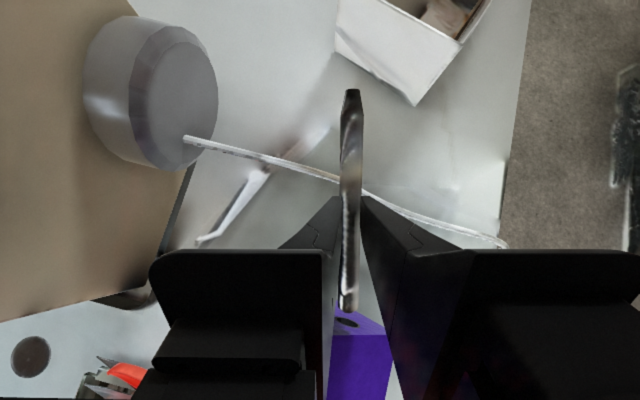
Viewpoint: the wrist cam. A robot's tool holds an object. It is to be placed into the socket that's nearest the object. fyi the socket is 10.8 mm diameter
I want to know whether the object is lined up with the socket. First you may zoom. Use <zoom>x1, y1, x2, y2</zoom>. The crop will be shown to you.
<zoom>290, 200, 430, 340</zoom>
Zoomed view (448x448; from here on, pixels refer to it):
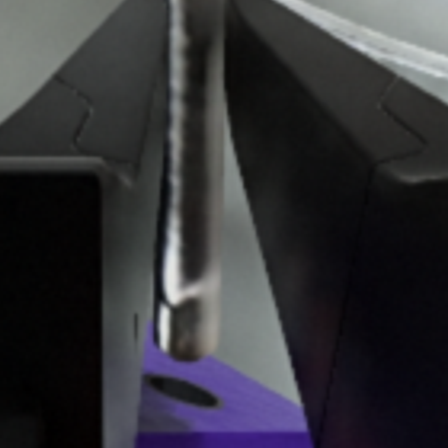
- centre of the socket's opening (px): [183, 390]
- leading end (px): [185, 350]
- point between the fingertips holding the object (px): [183, 21]
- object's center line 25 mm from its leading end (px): [188, 195]
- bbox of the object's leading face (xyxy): [156, 333, 214, 369]
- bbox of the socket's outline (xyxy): [150, 376, 217, 406]
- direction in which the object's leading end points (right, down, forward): [0.00, 0.99, 0.16]
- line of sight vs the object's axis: 57°

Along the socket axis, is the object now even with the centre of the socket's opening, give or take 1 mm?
no
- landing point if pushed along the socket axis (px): [174, 397]

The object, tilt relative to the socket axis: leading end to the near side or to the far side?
far side

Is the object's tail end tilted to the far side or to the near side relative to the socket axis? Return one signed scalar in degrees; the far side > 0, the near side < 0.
-21

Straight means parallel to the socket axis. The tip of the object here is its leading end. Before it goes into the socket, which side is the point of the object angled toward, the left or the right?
It's angled toward the right.

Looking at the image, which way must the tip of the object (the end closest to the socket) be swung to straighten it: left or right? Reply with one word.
left

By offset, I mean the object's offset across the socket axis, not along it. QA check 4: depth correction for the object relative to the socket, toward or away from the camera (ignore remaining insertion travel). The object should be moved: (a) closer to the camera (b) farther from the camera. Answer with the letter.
b
